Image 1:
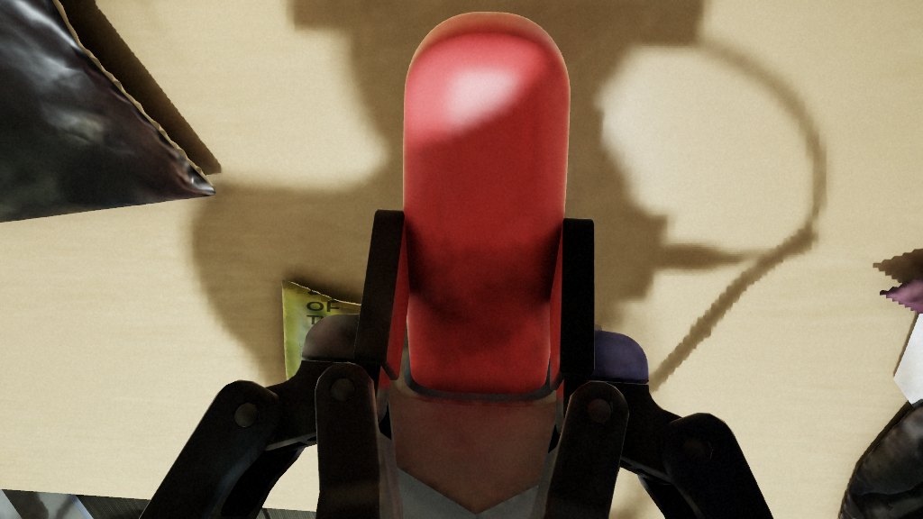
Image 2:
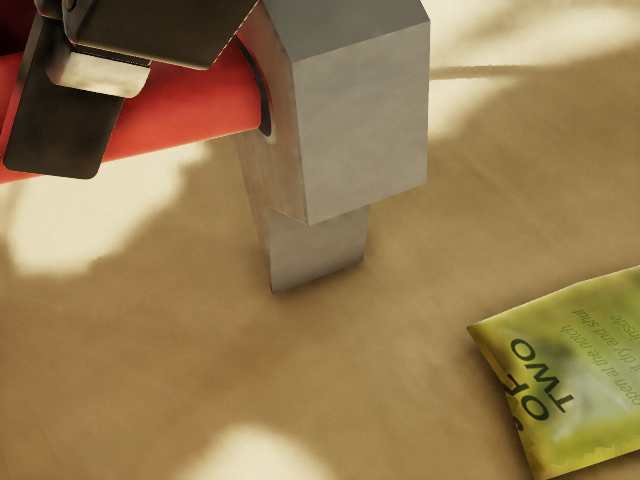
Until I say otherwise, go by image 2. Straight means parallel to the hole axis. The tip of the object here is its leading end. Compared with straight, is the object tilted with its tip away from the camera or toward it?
It's tilted with its tip away from the camera.
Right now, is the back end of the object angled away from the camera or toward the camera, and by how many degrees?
Toward the camera, 3.5 degrees
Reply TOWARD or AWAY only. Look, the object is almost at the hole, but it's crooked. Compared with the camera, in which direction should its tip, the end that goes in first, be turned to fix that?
TOWARD
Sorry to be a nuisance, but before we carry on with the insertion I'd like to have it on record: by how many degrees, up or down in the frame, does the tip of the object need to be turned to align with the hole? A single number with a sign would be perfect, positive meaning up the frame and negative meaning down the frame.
+4.4°
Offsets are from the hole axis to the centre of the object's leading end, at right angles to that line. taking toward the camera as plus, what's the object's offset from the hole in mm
+1 mm
